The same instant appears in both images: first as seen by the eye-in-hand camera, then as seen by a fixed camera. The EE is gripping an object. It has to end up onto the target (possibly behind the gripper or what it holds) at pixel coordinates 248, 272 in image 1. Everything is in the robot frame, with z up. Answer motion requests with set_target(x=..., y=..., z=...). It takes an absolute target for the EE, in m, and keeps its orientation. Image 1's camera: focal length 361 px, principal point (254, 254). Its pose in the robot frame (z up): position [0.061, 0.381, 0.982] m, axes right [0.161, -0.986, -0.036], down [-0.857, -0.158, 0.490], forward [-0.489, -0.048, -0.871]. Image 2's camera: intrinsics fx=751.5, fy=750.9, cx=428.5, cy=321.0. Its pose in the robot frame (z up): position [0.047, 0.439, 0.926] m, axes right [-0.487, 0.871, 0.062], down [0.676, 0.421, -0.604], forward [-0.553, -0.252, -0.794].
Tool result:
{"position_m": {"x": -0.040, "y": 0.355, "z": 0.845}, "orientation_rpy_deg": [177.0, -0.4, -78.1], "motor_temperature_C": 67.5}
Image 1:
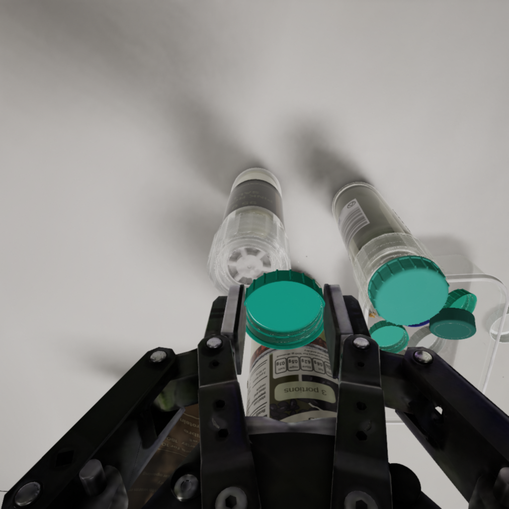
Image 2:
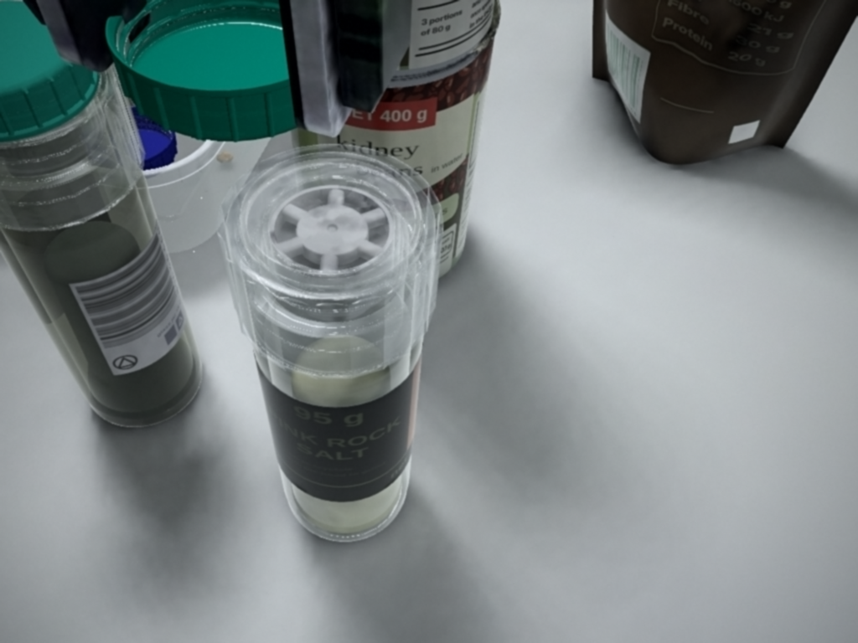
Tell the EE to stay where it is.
set_target(x=-0.040, y=0.355, z=0.845)
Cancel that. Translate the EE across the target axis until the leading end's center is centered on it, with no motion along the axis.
set_target(x=-0.042, y=0.373, z=0.845)
